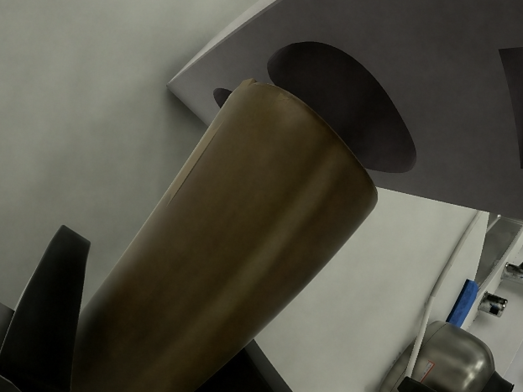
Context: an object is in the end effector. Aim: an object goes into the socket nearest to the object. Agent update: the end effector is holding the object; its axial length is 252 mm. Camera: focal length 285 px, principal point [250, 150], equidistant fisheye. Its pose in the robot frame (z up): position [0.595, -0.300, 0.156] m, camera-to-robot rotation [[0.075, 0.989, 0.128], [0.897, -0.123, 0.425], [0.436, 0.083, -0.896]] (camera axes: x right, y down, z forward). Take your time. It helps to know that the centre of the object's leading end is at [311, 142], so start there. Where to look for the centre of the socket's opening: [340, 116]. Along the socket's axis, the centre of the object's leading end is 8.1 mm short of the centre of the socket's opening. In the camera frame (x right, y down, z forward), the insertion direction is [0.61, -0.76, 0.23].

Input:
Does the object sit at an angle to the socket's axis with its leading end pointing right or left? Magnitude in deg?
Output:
right, 2°
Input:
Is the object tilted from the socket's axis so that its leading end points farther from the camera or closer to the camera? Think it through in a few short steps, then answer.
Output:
Leading end at [311, 142]
50 mm back along its center line: [148, 336]
If it were straight, that would be at [146, 349]
The difference has a component of 10.3 px farther from the camera
At about 2.41 px/mm, that's 10.3 / 2.41 = 4.3 mm
Its back end leans asin(4.3 / 50) = 5° that way, so its leading end points closer to the camera
So: closer
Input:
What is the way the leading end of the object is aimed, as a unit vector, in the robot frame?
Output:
[-0.69, 0.72, 0.09]
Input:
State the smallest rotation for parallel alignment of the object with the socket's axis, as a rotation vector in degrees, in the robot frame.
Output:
[-4, -3, -1]
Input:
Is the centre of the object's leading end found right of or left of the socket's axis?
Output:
left
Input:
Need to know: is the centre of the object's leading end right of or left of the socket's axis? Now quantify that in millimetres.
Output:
left, 1.9 mm
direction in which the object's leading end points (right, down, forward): [0.63, -0.77, 0.14]
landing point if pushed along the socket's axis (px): [333, 110]
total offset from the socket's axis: 1.9 mm
